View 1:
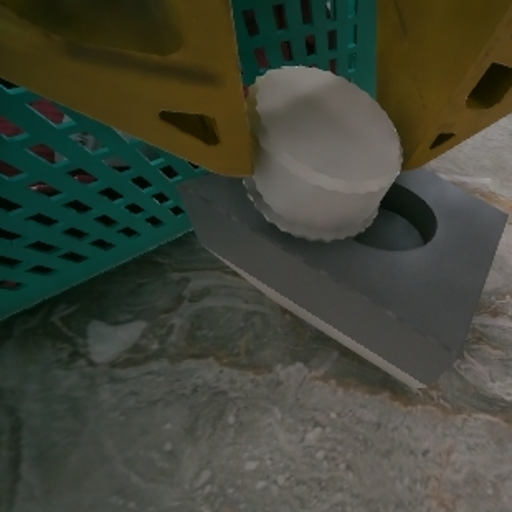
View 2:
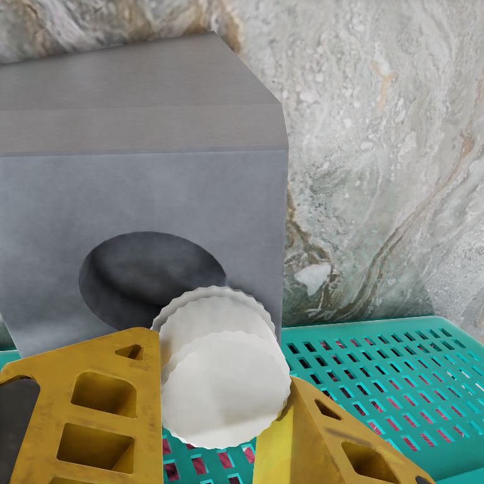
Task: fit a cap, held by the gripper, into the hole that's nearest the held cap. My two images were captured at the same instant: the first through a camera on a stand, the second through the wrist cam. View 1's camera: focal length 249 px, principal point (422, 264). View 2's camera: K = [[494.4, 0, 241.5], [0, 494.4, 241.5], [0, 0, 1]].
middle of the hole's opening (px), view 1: (383, 209)
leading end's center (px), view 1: (319, 185)
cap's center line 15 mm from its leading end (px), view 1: (331, 144)
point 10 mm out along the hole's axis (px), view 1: (390, 181)
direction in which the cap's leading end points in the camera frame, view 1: [-0.50, 0.33, 0.80]
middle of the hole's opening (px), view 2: (154, 290)
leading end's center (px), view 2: (211, 345)
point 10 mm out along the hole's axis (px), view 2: (149, 321)
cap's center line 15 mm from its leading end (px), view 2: (221, 380)
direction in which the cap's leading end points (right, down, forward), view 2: [-0.19, -0.32, 0.93]
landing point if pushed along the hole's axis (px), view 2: (212, 325)
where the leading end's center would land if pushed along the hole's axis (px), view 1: (318, 205)
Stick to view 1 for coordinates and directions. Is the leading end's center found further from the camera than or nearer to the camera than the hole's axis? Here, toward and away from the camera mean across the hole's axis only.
nearer
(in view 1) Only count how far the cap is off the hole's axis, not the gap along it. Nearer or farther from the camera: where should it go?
farther
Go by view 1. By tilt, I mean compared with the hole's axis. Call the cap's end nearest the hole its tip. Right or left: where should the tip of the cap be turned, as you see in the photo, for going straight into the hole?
right
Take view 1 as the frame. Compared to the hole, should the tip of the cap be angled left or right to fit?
Right.
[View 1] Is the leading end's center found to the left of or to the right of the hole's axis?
left
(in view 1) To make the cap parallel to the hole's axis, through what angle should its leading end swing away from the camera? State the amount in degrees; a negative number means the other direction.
-19.7
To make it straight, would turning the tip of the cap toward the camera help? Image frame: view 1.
Yes
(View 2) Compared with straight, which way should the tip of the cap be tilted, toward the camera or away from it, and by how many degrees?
Toward the camera, 21.0°
